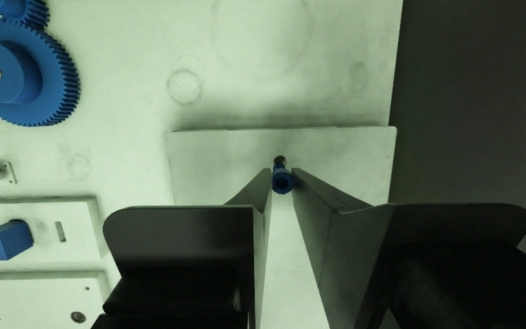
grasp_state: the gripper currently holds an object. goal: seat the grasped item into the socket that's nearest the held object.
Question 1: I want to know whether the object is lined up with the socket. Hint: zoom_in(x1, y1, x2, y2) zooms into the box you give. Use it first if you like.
zoom_in(230, 100, 330, 200)
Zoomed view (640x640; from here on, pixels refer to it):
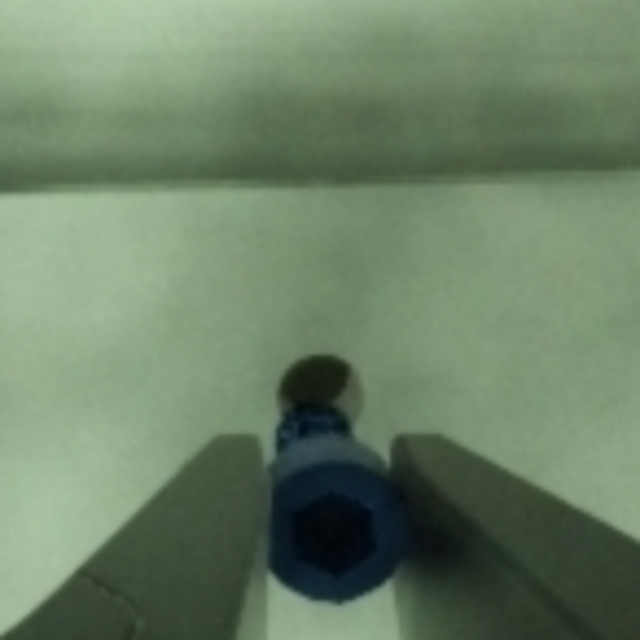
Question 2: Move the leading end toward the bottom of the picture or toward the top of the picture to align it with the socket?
Up
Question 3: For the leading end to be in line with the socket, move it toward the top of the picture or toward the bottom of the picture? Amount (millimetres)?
3.2 mm up
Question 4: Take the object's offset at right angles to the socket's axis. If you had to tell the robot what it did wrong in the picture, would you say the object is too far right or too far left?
I'd say it's too far left.
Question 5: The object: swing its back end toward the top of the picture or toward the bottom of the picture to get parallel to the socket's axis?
Up
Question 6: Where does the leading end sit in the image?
(313, 436)
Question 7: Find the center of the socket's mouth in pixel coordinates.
(321, 396)
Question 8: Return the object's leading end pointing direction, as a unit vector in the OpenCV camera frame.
[0.02, -0.26, 0.96]
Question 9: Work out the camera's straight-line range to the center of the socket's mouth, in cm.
13.4 cm
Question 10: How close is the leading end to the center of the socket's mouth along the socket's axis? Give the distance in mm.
Hard to tell when looking along the axis: probably 0 to 9 mm. A side view would help.
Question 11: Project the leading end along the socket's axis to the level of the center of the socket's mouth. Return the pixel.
(310, 427)
